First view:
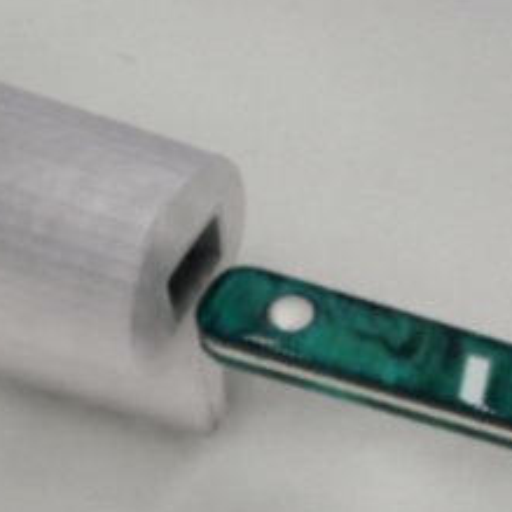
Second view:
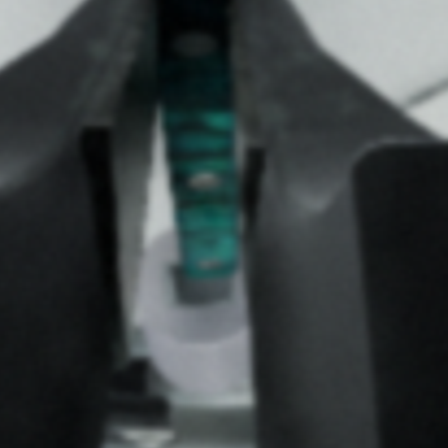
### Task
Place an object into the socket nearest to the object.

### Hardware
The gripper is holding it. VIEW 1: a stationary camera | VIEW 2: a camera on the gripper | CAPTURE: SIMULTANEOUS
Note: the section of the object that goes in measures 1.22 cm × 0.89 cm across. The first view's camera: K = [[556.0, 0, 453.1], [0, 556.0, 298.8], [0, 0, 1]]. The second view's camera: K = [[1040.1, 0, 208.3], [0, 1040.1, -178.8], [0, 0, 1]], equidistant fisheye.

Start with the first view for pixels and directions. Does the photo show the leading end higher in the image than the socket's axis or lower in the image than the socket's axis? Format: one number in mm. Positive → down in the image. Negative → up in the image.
4
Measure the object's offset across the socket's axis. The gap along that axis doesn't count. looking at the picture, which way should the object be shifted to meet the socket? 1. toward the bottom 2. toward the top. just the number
2
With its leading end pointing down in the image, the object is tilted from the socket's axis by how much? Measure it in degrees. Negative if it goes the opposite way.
1
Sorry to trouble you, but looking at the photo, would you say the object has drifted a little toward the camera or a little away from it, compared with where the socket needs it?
away
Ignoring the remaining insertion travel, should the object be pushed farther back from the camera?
No.
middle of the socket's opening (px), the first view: (196, 268)
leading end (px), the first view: (206, 305)
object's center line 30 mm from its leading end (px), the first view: (418, 370)
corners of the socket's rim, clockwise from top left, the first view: (217, 211), (221, 258), (176, 326), (166, 280)
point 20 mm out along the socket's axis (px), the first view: (341, 314)
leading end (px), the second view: (209, 262)
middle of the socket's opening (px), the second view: (199, 282)
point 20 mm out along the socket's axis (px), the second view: (194, 250)
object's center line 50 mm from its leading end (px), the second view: (202, 174)
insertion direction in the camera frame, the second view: [0.04, 0.71, 0.70]
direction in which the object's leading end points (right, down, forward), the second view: [0.03, 0.68, 0.73]
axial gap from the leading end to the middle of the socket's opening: 2 mm
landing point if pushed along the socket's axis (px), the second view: (210, 266)
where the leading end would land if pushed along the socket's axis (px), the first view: (189, 300)
